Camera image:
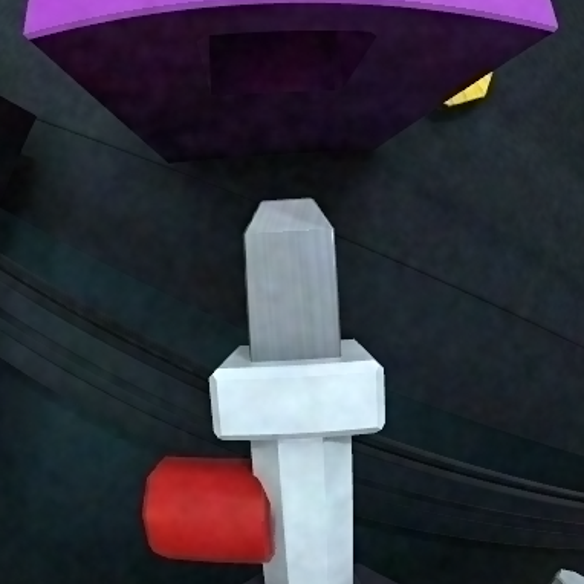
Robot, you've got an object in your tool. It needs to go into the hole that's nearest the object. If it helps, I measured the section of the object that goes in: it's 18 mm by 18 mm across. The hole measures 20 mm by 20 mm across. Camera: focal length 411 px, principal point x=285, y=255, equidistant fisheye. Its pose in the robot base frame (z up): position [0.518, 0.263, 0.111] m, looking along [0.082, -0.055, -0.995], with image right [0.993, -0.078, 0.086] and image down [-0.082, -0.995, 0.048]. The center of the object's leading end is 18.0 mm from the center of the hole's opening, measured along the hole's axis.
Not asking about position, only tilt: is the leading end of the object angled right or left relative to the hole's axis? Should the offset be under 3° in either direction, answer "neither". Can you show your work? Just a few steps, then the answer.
Leading end at x=287, y=203
50 mm back along its center line: x=308, y=565
If it were straight, that would be at x=312, y=539
The difference has a component of 5.4 px left
At about 6.82 px/mm, that's 5.4 / 6.82 = 0.8 mm
Its tail end leans asin(0.8 / 50) = 1° that way, so its leading end points right
Answer: neither

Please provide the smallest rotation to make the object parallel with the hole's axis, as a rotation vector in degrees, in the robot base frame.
[7, 0, 2]

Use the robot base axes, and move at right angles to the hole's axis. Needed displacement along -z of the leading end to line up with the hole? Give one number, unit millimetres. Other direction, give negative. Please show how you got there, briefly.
Move right ≈ 0.8 mm, along [0.99, 0.00, 0.10]
Move to the far side ≈ 0.3 mm, along [0.10, 0.00, -0.99]
z: 0.8 × 0.1 + 0.3 × -0.99 = -0.2 mm
Answer: 0.2

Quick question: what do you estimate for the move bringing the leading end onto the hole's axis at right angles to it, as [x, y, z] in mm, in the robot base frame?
[0.8, 0.0, -0.2]

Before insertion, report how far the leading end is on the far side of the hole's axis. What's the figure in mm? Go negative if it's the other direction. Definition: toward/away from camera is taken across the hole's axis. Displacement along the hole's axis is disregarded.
-0.3

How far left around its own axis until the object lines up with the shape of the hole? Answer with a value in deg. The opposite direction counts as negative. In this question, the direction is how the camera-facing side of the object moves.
-6

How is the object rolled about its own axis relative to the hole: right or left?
Left

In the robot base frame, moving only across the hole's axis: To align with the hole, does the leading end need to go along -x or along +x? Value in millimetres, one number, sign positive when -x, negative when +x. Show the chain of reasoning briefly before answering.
Move right ≈ 0.8 mm, along [0.99, 0.00, 0.10]
Move to the far side ≈ 0.3 mm, along [0.10, 0.00, -0.99]
x: 0.8 × 0.99 + 0.3 × 0.1 = 0.8 mm
Answer: -0.8

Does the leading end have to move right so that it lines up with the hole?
Yes

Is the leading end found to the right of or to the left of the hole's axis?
Left

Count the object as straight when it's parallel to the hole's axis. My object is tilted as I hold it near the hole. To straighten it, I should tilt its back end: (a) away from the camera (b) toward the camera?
a

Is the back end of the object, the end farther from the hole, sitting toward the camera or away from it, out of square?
Toward the camera

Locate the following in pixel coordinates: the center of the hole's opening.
x=282, y=66

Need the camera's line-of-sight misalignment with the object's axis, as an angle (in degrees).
79°

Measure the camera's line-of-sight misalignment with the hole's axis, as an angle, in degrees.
67°

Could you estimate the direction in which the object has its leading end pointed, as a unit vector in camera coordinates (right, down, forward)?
[-0.06, -1.00, 0.07]

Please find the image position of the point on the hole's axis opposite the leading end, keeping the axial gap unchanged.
x=293, y=203

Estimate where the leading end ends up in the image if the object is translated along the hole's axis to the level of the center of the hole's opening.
x=276, y=66
